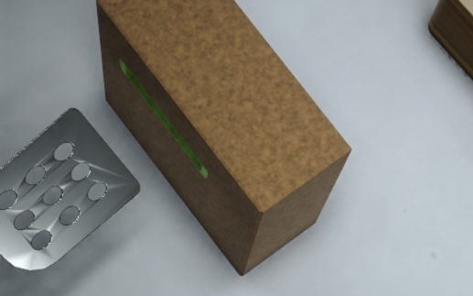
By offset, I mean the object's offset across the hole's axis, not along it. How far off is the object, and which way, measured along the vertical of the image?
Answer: 1.5 mm toward the top
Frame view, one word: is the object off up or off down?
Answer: up
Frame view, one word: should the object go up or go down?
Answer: down
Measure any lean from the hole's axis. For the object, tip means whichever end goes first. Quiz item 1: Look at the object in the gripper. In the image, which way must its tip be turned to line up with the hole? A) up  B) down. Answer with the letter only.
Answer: B
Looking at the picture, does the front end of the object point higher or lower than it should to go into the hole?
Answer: higher
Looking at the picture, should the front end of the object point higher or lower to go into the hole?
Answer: lower
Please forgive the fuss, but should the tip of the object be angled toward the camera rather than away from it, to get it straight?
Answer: Yes
